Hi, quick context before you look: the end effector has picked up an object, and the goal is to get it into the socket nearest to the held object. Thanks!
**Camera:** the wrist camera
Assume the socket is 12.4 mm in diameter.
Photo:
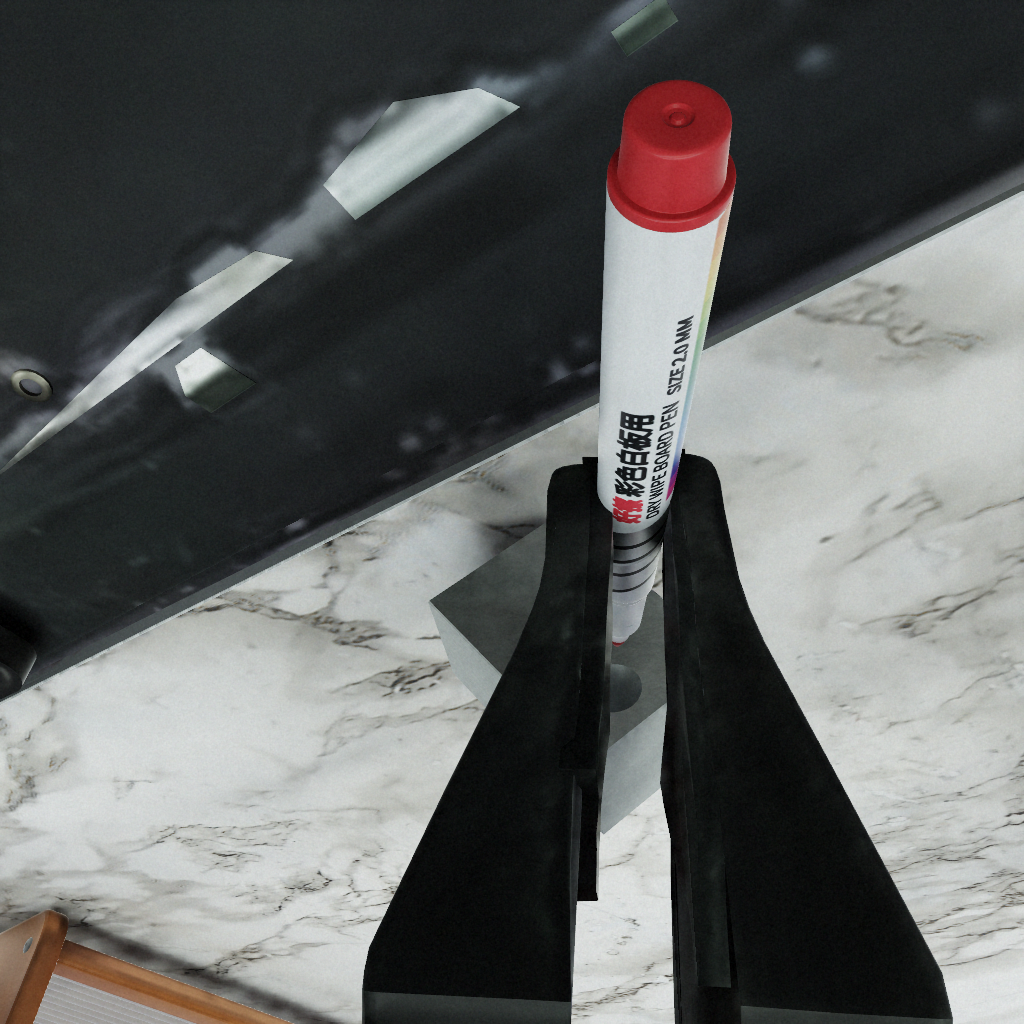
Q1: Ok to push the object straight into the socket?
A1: No. Tilt the object's back end 5° left and 20° away from the camera, pivoting on its leading end. Move the object 2.3 mm left. Then slide it straight in.
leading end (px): (617,643)
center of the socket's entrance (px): (613,687)
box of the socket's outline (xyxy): [584, 664, 642, 712]
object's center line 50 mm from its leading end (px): (628,544)
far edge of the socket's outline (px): (609,664)
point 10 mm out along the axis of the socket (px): (608,660)
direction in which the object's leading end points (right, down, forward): [0.06, 0.43, 0.90]
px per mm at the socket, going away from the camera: 3.9
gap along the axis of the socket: 15.4 mm
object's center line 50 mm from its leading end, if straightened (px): (588,463)
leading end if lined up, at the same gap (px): (605,644)
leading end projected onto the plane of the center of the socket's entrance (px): (623,686)
